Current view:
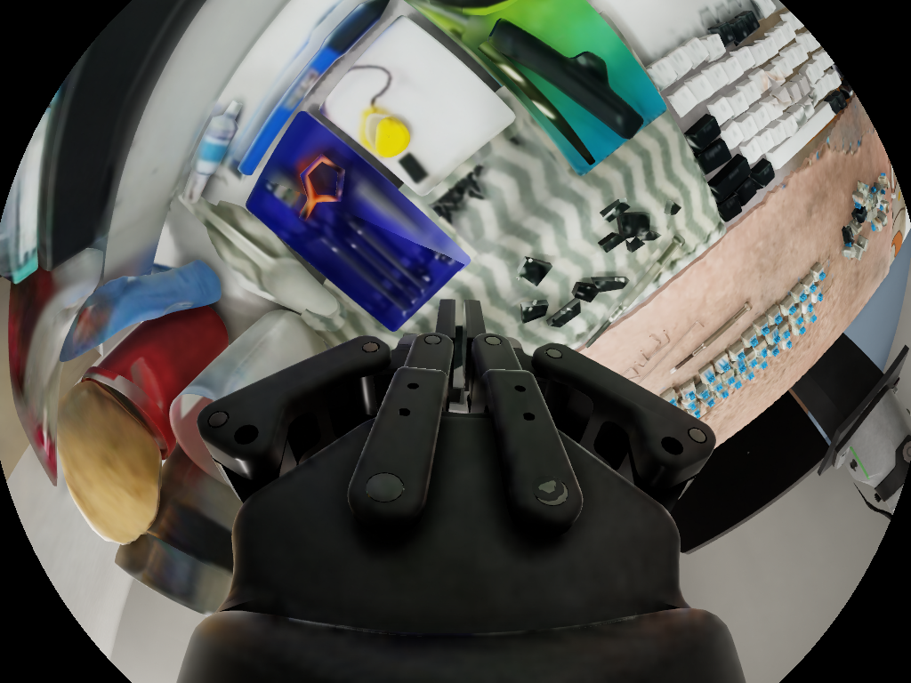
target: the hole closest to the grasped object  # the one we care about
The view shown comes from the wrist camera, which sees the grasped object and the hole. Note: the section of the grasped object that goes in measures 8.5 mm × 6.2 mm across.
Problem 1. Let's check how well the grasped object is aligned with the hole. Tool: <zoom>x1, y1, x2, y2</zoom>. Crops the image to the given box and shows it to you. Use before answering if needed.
<zoom>400, 300, 510, 410</zoom>
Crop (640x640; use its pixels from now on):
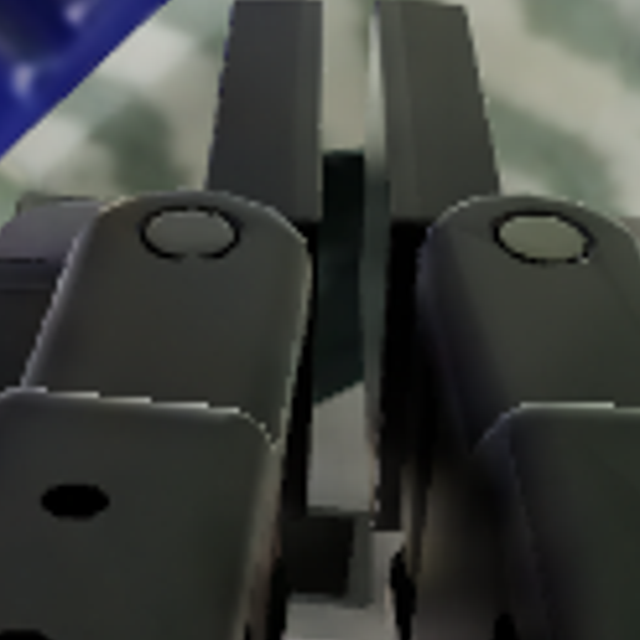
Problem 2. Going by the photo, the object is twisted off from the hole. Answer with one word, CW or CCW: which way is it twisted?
CCW
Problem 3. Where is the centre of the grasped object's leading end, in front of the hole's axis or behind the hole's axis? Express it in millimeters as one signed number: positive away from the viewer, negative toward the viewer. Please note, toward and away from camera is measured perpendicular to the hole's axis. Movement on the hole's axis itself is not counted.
-0.1
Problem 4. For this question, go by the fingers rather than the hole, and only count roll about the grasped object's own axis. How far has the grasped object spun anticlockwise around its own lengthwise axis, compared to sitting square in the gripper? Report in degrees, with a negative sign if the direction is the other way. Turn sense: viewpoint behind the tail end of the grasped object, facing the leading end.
24
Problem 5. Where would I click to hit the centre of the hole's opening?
x=287, y=550
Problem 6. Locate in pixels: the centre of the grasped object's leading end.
x=311, y=385
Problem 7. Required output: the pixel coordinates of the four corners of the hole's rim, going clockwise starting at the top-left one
x=220, y=504, x=359, y=518, x=356, y=598, x=211, y=584
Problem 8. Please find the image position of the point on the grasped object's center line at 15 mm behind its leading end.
x=329, y=233
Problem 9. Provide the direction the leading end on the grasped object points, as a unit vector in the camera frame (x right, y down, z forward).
[-0.09, 0.82, 0.56]
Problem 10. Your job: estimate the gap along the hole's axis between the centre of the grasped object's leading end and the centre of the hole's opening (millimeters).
19.0
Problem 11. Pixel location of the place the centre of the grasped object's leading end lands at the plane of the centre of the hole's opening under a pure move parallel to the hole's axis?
x=290, y=551
